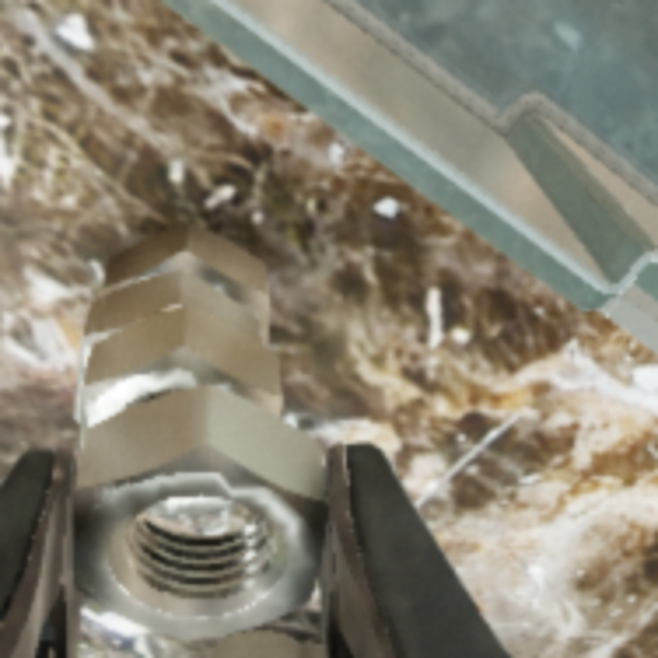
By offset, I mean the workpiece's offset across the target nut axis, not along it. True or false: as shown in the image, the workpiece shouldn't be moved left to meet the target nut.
False

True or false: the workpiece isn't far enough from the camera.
True

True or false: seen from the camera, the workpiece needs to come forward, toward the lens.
False
